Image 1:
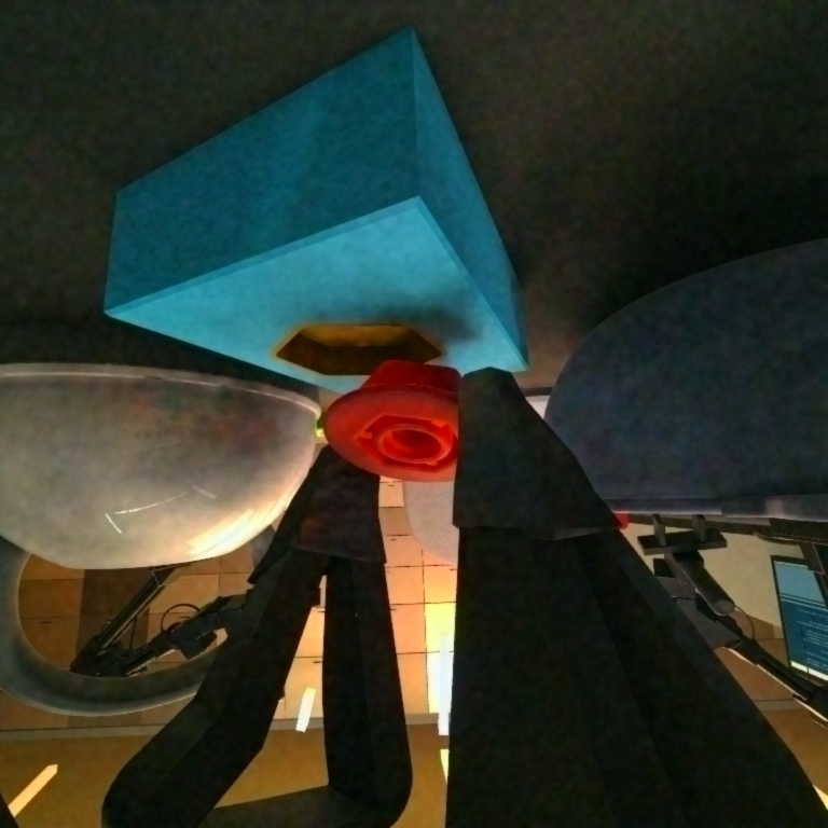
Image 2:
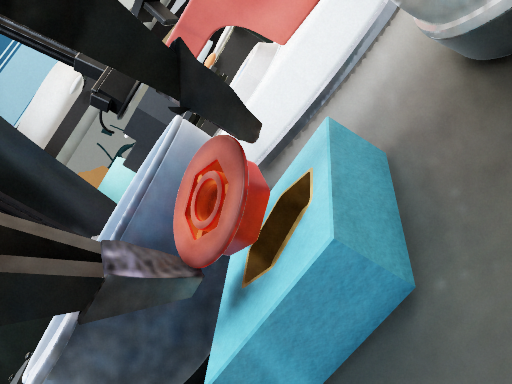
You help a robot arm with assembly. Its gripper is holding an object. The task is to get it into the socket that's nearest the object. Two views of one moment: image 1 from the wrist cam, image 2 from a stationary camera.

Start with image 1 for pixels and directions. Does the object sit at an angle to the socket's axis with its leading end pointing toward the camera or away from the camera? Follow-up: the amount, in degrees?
away, 23°
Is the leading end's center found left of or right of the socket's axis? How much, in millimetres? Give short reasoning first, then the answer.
Leading end at (417, 398), socket at (360, 355)
Gap along the axis ≈ 7.7 mm
Pushed straight in, it lands at (416, 364)
Its miss has a component of 55.7 px right
Scale that way ≈ 4.65 px/mm
Offset = 55.7 / 4.65 = 12.0 mm
Final answer: right, 12.0 mm
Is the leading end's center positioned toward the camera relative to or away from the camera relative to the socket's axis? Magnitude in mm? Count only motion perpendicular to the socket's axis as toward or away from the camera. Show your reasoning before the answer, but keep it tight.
Image 1: leading end at (417, 398), socket at (360, 355)
Image 2: leading end at (242, 209), socket at (277, 227)
Let g be the gap along the axis, d the offset away from image 1's camera, and s the offset to the right in image 1
s ≈ 12.0 mm
In image 1 it looks 9.3 mm out along the axis: 0.95 g + 0.32 d - 0.02 s = 9.3
In image 2 it looks 0.6 mm across the axis (down is positive): -0.83 d + 0.56 s = 0.6
Solving: g = 7.6 mm, d = 7.4 mm
Final answer: away, 7.4 mm
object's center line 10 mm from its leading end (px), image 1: (412, 436)
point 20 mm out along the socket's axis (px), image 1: (361, 452)
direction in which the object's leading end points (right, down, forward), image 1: [0.11, -0.82, 0.56]
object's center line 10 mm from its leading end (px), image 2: (212, 201)
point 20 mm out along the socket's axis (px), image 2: (211, 188)
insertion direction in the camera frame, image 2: [0.84, 0.50, 0.19]
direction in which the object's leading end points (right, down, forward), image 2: [0.82, 0.23, 0.53]
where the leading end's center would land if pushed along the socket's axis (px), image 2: (265, 222)
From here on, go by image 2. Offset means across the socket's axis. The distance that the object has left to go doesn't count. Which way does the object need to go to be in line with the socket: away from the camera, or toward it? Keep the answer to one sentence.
It needs to go toward the camera.
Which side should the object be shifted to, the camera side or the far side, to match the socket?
The camera side, 14.1 mm.
